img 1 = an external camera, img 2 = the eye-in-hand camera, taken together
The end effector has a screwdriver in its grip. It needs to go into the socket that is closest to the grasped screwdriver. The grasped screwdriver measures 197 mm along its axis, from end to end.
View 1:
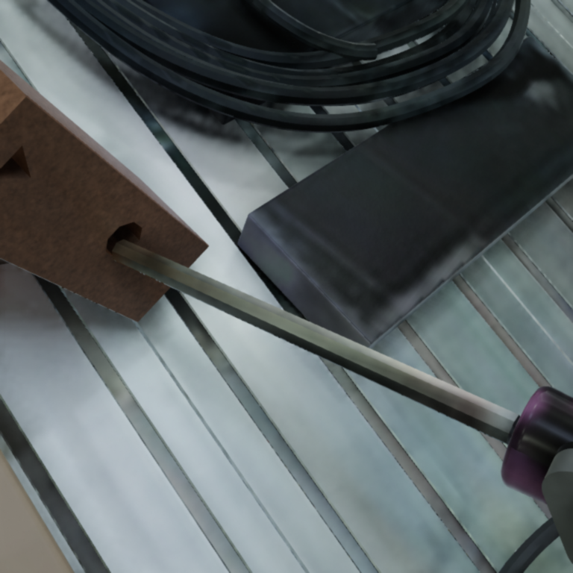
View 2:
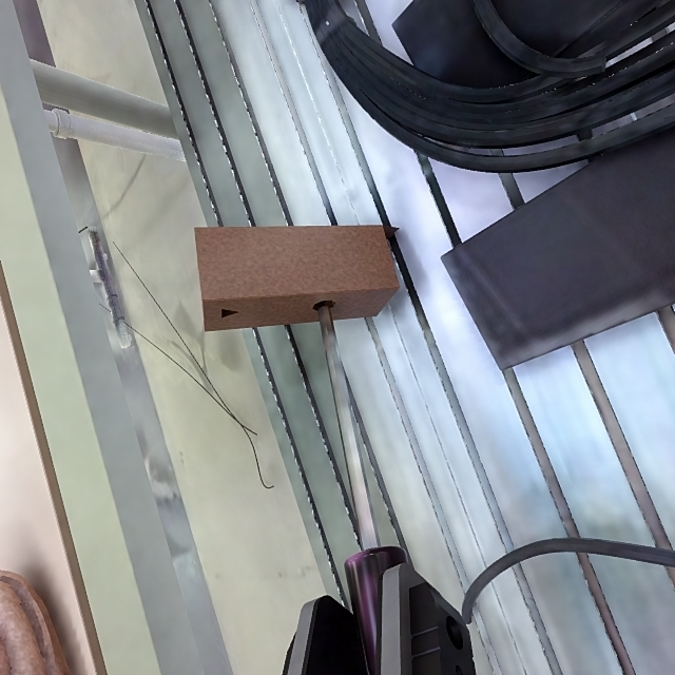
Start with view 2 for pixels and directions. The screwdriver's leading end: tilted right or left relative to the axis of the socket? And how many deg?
Right, 1°

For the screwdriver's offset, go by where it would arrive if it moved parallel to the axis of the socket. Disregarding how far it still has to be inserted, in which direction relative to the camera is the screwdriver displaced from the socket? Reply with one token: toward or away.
away

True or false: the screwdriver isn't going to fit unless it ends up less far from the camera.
True

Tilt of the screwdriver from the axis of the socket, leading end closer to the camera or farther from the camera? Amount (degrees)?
Farther, 19°

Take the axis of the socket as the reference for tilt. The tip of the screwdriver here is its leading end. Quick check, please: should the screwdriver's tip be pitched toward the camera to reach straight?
Yes

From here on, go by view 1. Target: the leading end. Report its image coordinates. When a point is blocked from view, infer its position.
[120, 250]

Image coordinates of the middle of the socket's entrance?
[124, 239]

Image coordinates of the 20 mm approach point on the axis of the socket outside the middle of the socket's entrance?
[173, 291]

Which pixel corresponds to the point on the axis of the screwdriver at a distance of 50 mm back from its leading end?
[287, 326]

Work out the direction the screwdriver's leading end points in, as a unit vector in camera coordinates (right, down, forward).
[-0.81, -0.34, 0.48]

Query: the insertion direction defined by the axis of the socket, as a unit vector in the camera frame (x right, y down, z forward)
[-0.67, -0.63, 0.40]

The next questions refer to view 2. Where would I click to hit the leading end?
[324, 310]

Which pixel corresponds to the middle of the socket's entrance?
[324, 305]

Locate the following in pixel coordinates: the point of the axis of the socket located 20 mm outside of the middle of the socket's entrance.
[333, 347]

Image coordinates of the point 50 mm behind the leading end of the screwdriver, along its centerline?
[343, 406]

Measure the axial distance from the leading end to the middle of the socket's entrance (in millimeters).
1.3 mm

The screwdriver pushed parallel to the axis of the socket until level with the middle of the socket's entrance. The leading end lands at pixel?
[323, 308]

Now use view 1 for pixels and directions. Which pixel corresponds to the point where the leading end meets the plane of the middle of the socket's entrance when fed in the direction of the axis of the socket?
[117, 247]

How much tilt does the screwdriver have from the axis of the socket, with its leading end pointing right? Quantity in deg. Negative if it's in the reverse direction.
-17

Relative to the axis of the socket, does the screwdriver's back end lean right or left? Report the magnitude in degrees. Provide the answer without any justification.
Right, 17°

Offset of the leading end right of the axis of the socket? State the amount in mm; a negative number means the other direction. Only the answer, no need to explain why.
-2.4

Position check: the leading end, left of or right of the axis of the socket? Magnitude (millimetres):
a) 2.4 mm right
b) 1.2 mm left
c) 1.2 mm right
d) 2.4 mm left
d
